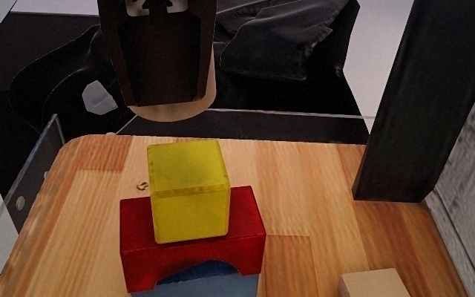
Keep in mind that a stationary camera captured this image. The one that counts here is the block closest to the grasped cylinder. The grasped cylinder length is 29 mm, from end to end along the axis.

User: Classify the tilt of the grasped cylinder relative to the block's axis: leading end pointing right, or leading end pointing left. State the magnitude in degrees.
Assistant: 4° right
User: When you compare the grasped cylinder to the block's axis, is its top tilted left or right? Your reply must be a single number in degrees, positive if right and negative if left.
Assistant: -4
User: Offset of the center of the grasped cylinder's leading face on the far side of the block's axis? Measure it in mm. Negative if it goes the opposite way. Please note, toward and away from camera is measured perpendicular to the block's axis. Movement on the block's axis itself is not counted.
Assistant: -2.4
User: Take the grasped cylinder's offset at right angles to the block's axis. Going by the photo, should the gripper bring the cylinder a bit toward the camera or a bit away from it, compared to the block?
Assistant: A bit away from the camera, 2.4 mm.
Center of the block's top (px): (186, 163)
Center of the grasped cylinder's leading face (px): (172, 96)
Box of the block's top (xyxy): [146, 136, 231, 194]
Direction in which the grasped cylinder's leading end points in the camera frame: [0.03, 0.76, 0.65]
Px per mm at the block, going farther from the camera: 1.7
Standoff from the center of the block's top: 32.2 mm
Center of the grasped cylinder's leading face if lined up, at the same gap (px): (183, 91)
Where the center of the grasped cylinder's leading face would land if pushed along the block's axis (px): (177, 168)
